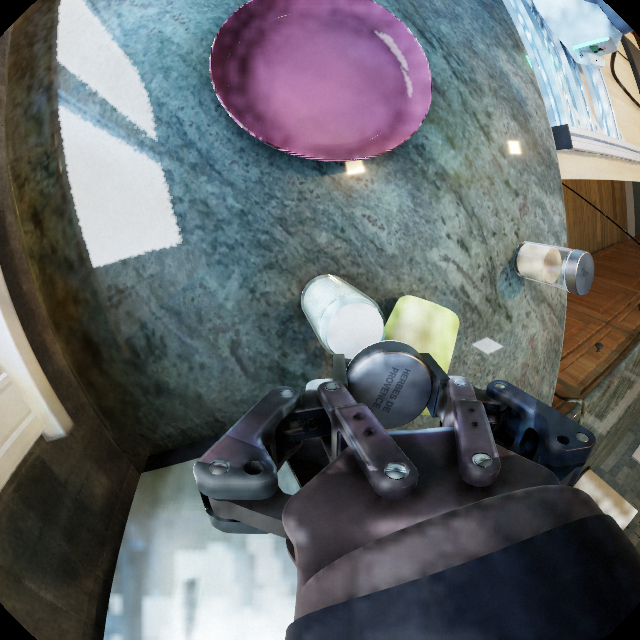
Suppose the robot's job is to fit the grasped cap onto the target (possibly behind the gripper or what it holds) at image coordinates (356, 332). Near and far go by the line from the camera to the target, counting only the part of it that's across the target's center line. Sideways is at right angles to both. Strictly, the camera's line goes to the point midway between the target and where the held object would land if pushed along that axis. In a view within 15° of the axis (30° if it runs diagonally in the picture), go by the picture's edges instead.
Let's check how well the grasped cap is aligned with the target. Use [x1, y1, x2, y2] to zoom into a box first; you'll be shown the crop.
[280, 250, 490, 460]
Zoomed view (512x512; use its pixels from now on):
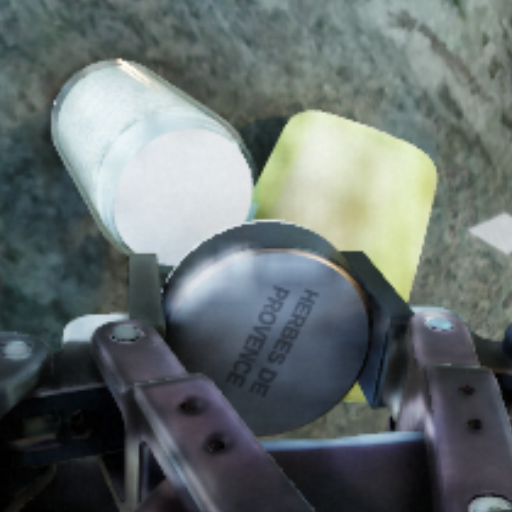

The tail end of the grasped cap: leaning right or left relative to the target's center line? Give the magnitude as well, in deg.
Left, 10°

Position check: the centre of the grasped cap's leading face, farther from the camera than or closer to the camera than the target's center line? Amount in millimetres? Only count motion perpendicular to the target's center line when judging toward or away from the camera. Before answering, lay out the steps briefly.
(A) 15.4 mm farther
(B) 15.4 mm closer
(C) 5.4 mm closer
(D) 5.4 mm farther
Leading end at (258, 316), target at (186, 200)
Gap along the axis ≈ 33.8 mm
Pushed straight on, it lands at (205, 254)
Its miss has a component of 52.7 px farther from the camera
Scale that way ≈ 3.42 px/mm
Offset = 52.7 / 3.42 = 15.4 mm
So: A

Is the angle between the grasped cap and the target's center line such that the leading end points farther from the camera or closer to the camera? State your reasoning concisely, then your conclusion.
Leading end at (258, 316)
10 mm back along its center line: (265, 338)
If it were straight, that would be at (277, 339)
The difference has a component of 7.3 px closer to the camera
At about 3.63 px/mm, that's 7.3 / 3.63 = 2.0 mm
Its tail end leans asin(2.0 / 10) = 12° that way, so its leading end points farther from the camera
So: Farther
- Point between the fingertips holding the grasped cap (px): (245, 287)
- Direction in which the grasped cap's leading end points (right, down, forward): [0.05, -0.27, 0.96]
